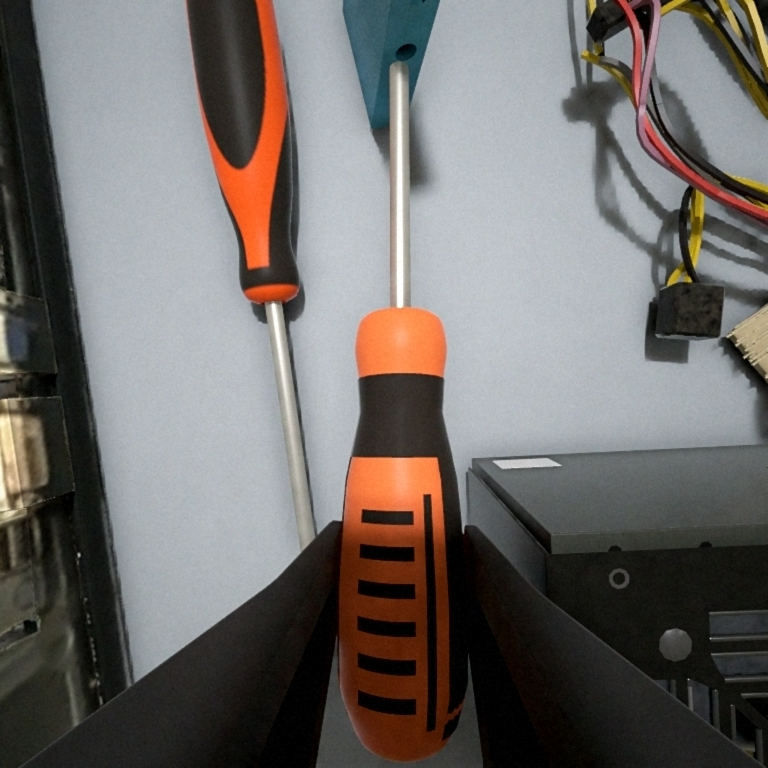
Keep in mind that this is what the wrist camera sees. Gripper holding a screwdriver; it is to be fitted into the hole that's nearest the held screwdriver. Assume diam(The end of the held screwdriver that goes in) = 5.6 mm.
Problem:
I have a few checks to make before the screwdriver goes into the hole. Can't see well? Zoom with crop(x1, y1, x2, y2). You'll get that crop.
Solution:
crop(310, 0, 470, 160)
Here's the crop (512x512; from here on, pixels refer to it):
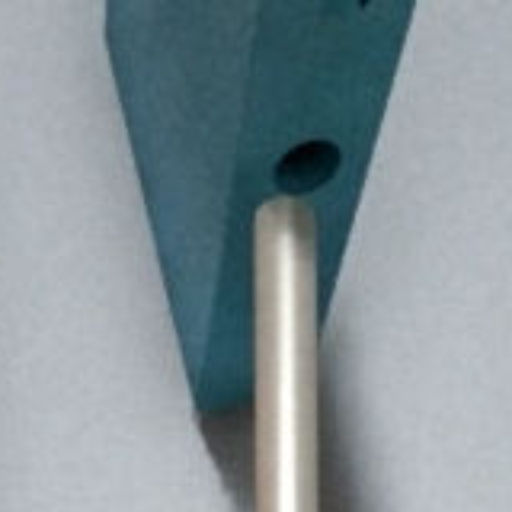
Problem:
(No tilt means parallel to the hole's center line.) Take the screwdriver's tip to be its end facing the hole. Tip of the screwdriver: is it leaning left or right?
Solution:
Right.
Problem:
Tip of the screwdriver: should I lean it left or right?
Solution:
Left.
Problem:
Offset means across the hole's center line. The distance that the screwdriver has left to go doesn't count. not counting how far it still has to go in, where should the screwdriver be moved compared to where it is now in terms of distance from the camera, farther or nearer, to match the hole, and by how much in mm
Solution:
farther, 2.3 mm
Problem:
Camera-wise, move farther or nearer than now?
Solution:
Farther
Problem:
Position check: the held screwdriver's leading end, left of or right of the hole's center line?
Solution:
Left
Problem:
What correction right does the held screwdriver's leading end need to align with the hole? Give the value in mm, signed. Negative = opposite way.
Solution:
3.1
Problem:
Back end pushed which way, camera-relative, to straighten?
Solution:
Away from the camera.
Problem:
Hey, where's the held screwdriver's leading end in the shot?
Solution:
(284,220)
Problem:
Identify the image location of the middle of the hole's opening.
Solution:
(307,168)
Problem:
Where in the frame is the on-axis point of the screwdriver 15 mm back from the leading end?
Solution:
(285,365)
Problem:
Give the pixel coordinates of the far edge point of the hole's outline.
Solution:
(312,191)
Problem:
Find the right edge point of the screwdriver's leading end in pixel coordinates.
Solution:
(314,213)
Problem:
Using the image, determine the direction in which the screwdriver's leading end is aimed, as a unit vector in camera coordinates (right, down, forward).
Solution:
[0.00, -0.99, 0.15]
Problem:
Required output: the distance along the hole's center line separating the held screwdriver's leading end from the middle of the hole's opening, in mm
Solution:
5.3
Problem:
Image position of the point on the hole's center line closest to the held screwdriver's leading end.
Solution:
(320,223)
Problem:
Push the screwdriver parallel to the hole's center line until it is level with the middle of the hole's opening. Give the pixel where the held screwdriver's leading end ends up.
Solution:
(271,164)
